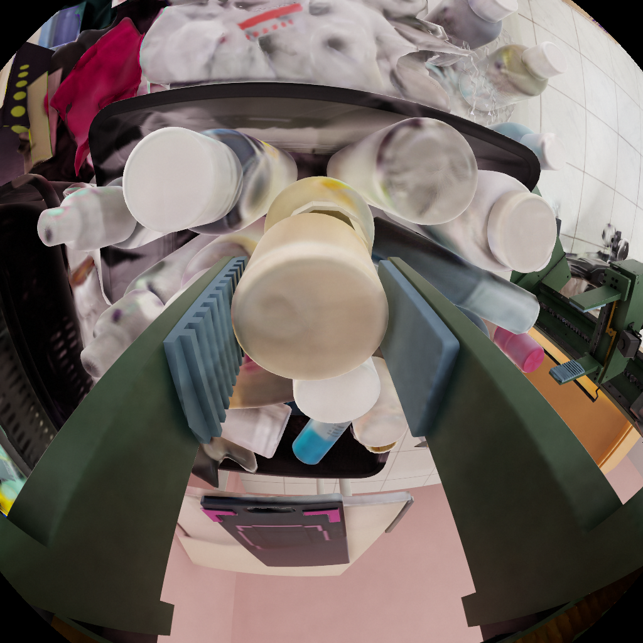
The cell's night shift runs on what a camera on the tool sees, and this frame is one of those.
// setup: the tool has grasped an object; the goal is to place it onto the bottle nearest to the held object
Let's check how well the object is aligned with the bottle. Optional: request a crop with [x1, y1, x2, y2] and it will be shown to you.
[190, 160, 400, 370]
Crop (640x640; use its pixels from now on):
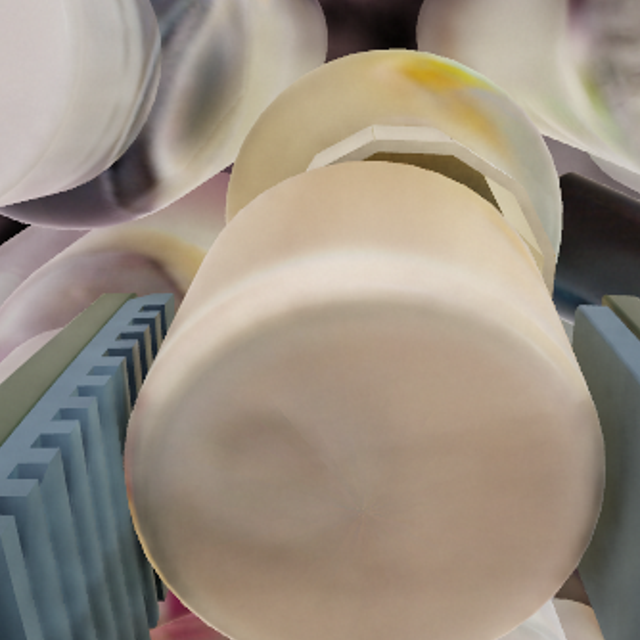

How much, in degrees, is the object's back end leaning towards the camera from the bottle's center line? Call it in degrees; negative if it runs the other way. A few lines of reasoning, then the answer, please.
If it were straight, the object would be seen about 17° from end-on
It's seen about 24° from end-on
Its back end leans 24 - 17 = 7° away from the camera, so its leading end points towards the camera
=> -7

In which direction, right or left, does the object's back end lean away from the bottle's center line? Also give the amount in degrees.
left, 1 degree

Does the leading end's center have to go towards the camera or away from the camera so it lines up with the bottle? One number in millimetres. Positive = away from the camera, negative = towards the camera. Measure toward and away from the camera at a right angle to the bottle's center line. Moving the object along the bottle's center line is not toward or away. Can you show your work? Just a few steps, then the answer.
Leading end at (369, 337), bottle at (409, 286)
Gap along the axis ≈ 4.3 mm
Pushed straight on, it lands at (369, 325)
Its miss has a component of 34.1 px away from the camera
Scale that way ≈ 8.46 px/mm
Offset = 34.1 / 8.46 = 4.0 mm
=> -4.0

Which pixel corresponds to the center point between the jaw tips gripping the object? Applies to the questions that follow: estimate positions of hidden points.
(369, 409)

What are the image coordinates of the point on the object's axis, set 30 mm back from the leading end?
(371, 494)

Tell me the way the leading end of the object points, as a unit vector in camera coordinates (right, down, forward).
[-0.04, -0.57, 0.82]

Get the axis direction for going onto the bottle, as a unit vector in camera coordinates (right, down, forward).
[-0.04, -0.46, 0.88]

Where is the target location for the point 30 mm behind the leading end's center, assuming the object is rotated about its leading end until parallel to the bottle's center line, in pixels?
(373, 453)
